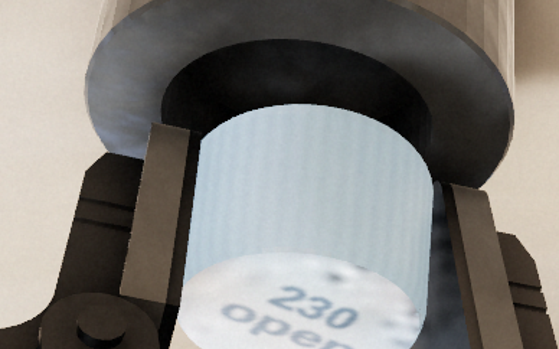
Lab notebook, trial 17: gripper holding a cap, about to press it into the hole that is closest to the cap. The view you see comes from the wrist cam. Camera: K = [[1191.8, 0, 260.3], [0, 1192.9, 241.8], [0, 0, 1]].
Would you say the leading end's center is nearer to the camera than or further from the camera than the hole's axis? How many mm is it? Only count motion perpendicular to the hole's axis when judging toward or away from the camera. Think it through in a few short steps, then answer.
Leading end at (308, 183), hole at (295, 128)
Gap along the axis ≈ 3.0 mm
Pushed straight in, it lands at (310, 164)
Its miss has a component of 34.5 px further from the camera
Scale that way ≈ 4.23 px/mm
Offset = 34.5 / 4.23 = 8.2 mm
=> further, 8.2 mm
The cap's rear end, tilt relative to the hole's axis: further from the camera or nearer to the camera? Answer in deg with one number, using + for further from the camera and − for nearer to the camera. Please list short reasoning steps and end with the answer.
Leading end at (308, 183)
20 mm back along its center line: (298, 306)
If it were straight, that would be at (296, 311)
The difference has a component of 5.0 px nearer to the camera
At about 3.56 px/mm, that's 5.0 / 3.56 = 1.4 mm
Its rear end leans asin(1.4 / 20) = 4° that way, so its leading end points further from the camera
=> -4
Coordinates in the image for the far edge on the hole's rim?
(289, 201)
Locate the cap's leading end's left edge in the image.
(186, 171)
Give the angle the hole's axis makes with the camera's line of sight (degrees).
54°
